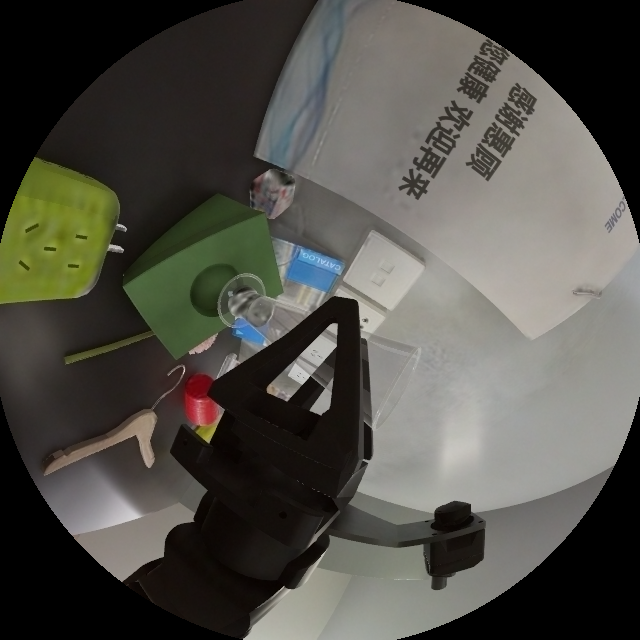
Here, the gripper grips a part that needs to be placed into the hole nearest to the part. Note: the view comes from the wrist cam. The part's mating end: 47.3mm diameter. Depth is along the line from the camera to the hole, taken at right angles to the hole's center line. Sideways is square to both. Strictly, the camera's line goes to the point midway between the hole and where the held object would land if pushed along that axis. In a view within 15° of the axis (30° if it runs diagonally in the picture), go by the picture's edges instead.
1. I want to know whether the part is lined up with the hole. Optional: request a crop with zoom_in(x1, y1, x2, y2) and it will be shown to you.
zoom_in(80, 180, 370, 470)
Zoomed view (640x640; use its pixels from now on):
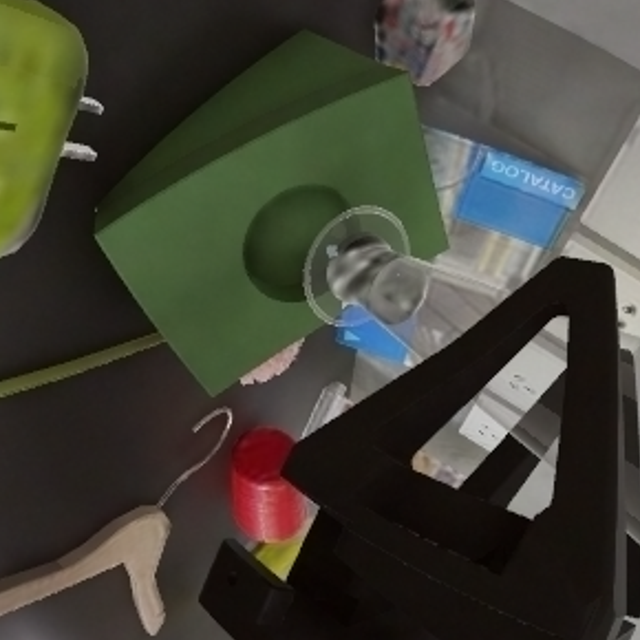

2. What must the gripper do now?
Tilt the part's tail end 9° left, pivoting on its leading end. Shift the part 10.4 mm left and 12.5 mm toward the camera. Then slide it straight in.
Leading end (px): x=358, y=267
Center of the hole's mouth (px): x=304, y=246
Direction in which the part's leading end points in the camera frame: [-0.75, -0.36, 0.55]
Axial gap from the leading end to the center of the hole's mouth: 17.9 mm
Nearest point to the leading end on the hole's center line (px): x=320, y=266
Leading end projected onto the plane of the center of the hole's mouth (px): x=340, y=248
